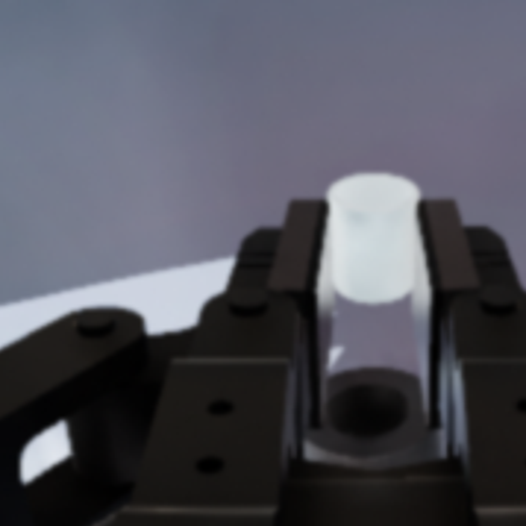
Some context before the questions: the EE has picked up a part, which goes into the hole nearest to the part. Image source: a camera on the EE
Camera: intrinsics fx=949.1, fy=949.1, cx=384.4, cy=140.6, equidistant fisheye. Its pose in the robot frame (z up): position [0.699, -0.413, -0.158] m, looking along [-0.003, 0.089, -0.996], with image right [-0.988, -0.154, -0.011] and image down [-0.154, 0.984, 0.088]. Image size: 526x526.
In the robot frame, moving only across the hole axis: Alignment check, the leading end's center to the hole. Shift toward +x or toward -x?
+x
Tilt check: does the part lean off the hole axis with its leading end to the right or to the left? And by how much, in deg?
4 degrees left
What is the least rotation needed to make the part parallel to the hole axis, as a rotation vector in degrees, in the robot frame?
[-1, 1, 3]
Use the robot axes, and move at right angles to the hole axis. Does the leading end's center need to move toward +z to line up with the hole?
Yes
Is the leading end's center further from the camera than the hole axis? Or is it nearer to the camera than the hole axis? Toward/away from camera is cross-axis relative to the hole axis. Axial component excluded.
Further
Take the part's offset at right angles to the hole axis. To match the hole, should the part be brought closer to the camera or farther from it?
Closer
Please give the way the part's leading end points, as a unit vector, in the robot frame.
[-0.15, 0.95, -0.29]
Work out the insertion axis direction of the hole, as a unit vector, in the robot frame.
[-0.21, 0.93, -0.30]
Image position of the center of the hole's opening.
[367, 409]
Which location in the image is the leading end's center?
[374, 284]
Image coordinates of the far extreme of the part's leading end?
[372, 264]
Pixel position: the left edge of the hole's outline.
[324, 413]
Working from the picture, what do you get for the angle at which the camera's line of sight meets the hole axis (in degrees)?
51
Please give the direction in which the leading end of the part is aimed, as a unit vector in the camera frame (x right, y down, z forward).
[0.00, 0.93, 0.37]
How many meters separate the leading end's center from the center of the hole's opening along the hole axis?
0.0242 m
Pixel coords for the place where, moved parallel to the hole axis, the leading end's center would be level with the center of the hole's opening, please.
[383, 396]
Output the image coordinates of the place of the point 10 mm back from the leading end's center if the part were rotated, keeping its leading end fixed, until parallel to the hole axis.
[369, 232]
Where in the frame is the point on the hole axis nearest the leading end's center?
[356, 296]
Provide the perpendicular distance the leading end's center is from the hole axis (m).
0.0046
